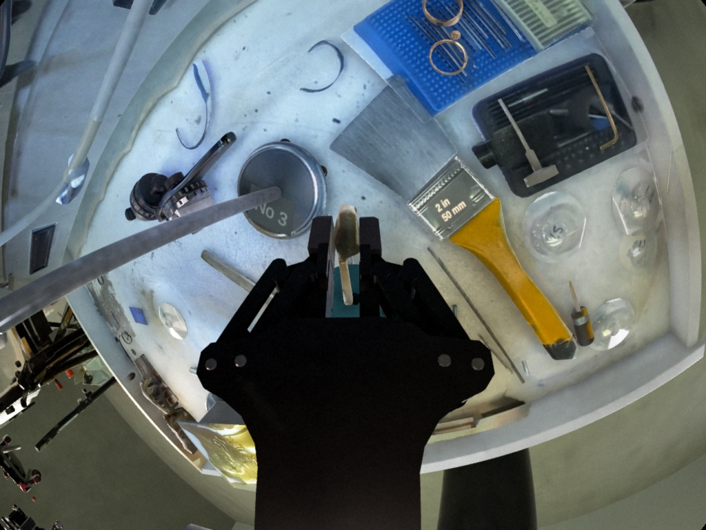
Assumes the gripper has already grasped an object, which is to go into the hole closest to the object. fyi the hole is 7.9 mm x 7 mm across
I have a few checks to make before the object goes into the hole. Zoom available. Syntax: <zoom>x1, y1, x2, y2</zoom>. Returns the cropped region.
<zoom>290, 260, 390, 360</zoom>
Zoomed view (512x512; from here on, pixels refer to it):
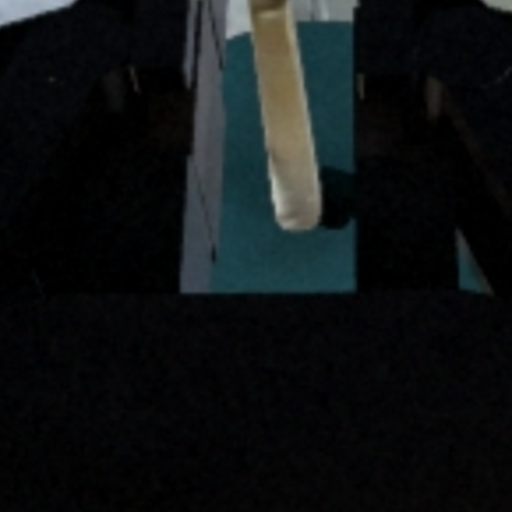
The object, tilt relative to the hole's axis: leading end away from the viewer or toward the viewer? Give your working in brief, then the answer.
If it were straight, the object would be seen about 32° from end-on
It's seen about 34° from end-on
Its rear end leans 34 - 32 = 2° away from the viewer, so its leading end points toward the viewer
Answer: toward
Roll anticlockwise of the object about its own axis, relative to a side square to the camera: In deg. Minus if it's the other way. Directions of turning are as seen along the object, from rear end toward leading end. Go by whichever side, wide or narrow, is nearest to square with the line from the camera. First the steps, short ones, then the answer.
Across its leading end, its midline runs from [279, 214] to [319, 212]
Square to the camera, that would run from [279, 215] to [319, 210]
So it's rolled about 6° clockwise
Answer: -6
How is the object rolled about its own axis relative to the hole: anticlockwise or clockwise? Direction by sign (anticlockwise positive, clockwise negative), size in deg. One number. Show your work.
Across its leading end, its midline runs from [279, 214] to [319, 212]
Matched to the hole, that would run from [280, 208] to [318, 217]
So it's rolled about 18° anticlockwise
Answer: 18
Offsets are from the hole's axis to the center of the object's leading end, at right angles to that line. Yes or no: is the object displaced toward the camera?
Yes
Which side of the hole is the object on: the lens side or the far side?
the lens side
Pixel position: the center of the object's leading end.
[299, 213]
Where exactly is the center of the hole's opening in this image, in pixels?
[325, 196]
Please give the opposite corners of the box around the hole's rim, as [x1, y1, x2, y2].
[284, 160, 366, 233]
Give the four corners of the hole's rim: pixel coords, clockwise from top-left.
[306, 160], [366, 176], [345, 233], [284, 216]
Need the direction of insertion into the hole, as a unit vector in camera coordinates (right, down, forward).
[0.00, 0.62, 0.78]
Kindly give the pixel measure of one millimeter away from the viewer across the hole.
7.6
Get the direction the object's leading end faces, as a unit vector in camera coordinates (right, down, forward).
[0.07, 0.66, 0.75]
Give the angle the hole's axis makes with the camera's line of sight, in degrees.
32
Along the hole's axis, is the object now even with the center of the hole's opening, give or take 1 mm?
yes
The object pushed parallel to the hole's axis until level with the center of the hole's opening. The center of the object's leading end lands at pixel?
[299, 215]
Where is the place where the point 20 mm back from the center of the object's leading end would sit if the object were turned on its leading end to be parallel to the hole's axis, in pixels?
[298, 107]
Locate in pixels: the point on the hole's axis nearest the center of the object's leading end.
[325, 194]
